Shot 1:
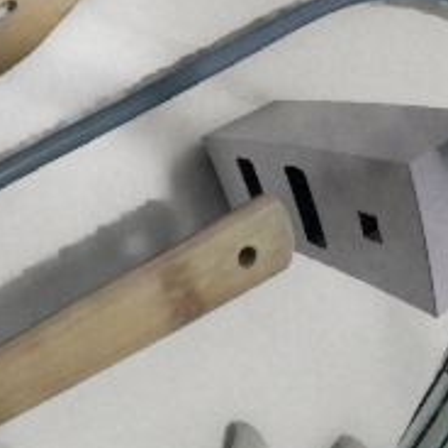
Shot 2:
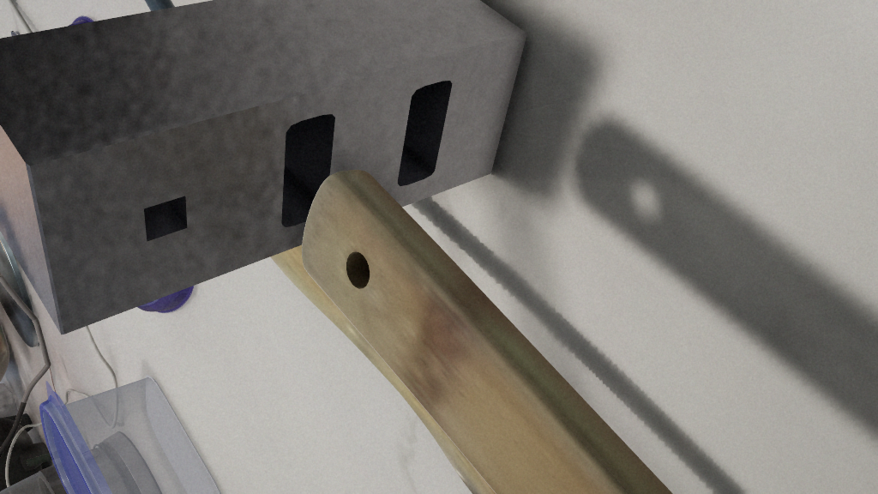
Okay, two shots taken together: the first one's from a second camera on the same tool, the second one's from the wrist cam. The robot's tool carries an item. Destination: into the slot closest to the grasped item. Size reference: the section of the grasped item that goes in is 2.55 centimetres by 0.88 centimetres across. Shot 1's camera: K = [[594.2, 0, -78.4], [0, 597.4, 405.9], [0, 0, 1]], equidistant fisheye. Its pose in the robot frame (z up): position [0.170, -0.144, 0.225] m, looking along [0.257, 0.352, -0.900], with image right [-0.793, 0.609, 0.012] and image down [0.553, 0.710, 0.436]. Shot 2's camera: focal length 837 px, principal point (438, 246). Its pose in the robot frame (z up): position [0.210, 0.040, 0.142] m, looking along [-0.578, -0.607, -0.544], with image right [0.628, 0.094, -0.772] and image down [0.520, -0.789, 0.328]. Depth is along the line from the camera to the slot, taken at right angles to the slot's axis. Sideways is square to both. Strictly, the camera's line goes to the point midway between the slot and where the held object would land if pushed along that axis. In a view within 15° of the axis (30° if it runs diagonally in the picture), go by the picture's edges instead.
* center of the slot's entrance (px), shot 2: (307, 172)
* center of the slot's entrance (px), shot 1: (306, 207)
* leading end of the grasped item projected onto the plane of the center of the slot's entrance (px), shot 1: (312, 209)
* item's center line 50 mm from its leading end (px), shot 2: (473, 374)
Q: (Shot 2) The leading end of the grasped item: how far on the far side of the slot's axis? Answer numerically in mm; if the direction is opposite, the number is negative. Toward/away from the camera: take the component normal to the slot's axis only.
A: -2.0
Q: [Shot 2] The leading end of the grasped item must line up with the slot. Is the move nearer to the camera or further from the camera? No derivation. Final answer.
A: further
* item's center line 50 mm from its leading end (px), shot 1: (157, 296)
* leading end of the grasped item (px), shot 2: (322, 209)
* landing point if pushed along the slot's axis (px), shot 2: (292, 178)
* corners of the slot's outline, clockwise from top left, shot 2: (286, 125), (336, 111), (326, 214), (281, 230)
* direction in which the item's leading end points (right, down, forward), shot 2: [-0.61, -0.61, 0.51]
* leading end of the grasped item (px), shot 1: (286, 223)
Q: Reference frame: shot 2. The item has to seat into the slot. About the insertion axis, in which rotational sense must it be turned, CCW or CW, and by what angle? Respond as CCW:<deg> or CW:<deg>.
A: CCW:12.6
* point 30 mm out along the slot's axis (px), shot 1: (235, 247)
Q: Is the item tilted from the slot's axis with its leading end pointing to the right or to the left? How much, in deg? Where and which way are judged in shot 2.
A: right, 0.7°
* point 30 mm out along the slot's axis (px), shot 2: (388, 257)
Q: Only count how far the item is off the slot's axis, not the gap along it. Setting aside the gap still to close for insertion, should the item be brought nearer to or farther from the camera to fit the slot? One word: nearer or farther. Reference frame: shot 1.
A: farther
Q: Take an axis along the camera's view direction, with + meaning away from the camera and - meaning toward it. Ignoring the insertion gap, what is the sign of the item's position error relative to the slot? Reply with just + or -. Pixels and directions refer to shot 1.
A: -
